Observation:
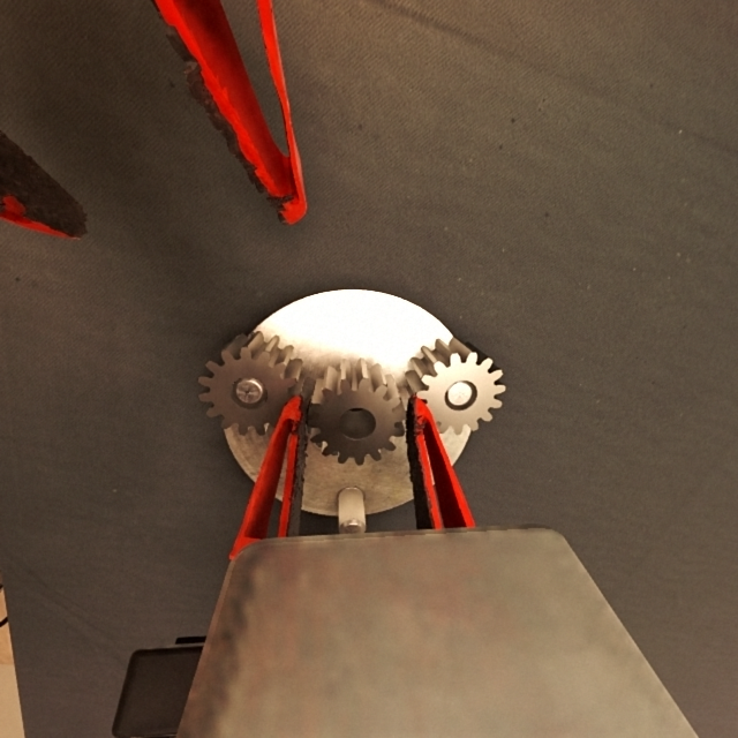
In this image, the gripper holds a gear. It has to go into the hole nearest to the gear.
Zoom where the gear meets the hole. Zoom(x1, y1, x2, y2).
zoom(230, 270, 460, 500)
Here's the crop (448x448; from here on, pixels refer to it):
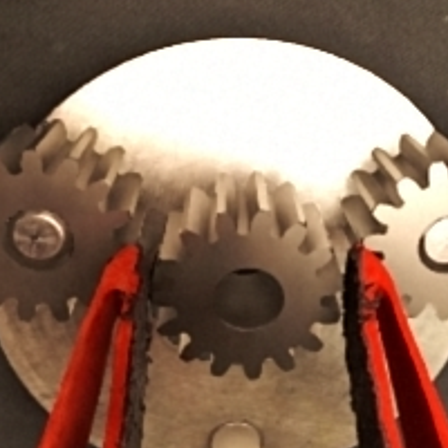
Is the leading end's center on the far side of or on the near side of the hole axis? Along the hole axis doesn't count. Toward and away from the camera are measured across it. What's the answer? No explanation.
near side
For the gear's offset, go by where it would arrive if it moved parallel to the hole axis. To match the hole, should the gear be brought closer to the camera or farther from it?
Farther
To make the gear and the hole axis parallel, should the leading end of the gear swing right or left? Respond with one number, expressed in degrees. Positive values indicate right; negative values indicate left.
-1
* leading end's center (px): (244, 248)
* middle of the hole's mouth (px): (239, 289)
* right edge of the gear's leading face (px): (327, 239)
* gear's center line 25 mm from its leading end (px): (248, 298)
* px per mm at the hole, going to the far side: 3.1
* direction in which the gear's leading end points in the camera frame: [-0.07, -0.36, 0.93]
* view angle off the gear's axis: 26°
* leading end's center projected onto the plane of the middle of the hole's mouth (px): (242, 230)
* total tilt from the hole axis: 1°
